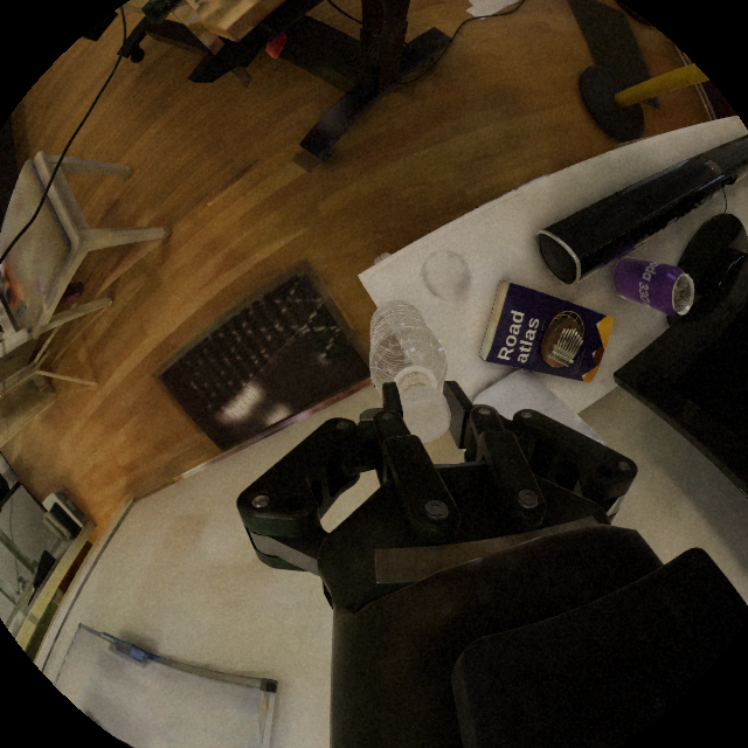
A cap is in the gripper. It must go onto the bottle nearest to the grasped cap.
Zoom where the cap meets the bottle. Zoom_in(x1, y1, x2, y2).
zoom_in(380, 350, 510, 480)
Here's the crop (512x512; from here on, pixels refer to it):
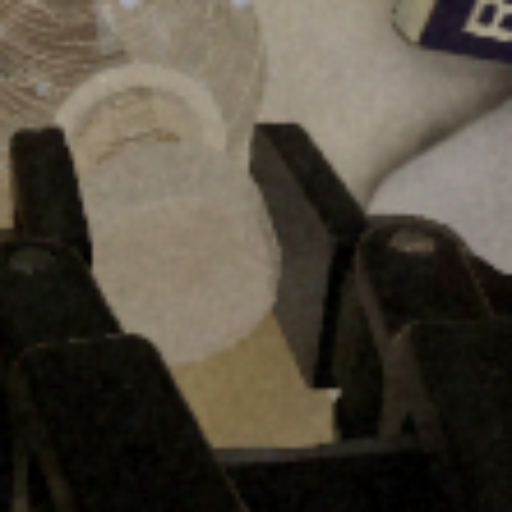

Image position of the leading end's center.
(161, 228)

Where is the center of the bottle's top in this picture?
(147, 182)

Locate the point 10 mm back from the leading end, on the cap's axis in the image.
(172, 272)

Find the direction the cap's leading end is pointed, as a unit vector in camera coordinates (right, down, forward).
[-0.02, -0.50, 0.87]

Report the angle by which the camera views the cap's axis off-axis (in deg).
37

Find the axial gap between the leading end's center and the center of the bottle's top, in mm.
34.1

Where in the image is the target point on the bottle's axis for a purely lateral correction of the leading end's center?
(177, 294)

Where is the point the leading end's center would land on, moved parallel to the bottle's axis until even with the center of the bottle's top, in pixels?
(132, 123)

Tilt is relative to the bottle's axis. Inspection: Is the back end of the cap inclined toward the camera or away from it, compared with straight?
The back end is inclined 6° away from the camera.

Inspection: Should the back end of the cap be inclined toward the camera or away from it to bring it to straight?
The back end should be inclined 6° toward the camera.

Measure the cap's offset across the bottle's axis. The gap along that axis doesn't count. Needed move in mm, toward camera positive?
-11.6 mm

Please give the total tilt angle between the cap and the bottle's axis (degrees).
6
